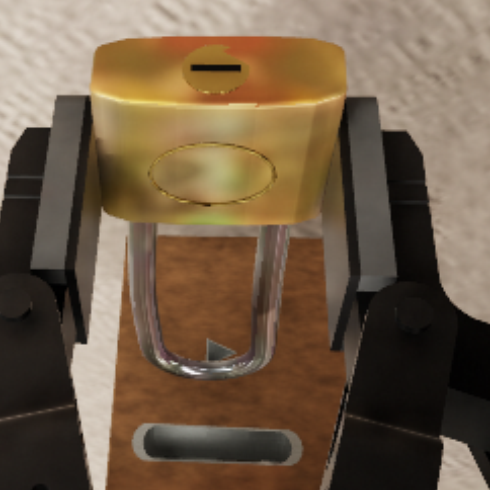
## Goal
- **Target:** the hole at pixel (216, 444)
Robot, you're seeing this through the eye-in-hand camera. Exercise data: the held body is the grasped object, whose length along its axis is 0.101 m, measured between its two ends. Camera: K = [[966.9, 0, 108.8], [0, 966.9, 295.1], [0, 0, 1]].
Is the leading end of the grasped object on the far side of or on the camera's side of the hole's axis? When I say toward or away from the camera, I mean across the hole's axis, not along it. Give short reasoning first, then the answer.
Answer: Leading end at (207, 376), hole at (216, 444)
Gap along the axis ≈ 12.3 mm
Pushed straight in, it lands at (206, 405)
Its miss has a component of 37.2 px away from the camera
Scale that way ≈ 3.4 px/mm
Offset = 37.2 / 3.4 = 10.9 mm
=> Far side
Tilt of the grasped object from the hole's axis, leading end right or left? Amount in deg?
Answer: 0 degrees
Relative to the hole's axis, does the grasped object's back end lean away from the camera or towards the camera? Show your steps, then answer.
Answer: If it were straight, the grasped object would be seen about 37° from end-on
It's seen about 28° from end-on
Its back end leans 37 - 28 = 9° towards the camera, so its leading end points away from the camera
=> Towards
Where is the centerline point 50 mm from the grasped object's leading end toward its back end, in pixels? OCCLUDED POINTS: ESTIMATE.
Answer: (211, 257)
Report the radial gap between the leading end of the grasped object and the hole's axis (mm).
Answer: 11.4 mm
